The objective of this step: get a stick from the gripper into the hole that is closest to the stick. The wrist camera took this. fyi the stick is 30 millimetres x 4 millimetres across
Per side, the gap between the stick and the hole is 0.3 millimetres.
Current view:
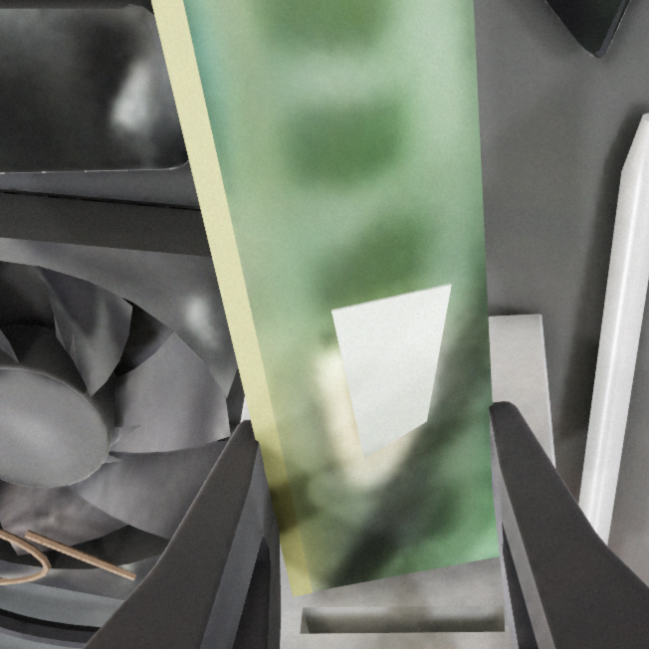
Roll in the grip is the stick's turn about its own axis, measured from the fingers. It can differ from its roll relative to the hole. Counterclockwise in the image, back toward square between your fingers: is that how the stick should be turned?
No
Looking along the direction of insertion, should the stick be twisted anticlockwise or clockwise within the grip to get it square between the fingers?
clockwise
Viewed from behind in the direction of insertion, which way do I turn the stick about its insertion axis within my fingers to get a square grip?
Clockwise
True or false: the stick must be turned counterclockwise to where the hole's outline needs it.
False
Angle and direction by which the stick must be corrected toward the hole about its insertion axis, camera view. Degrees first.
13° clockwise
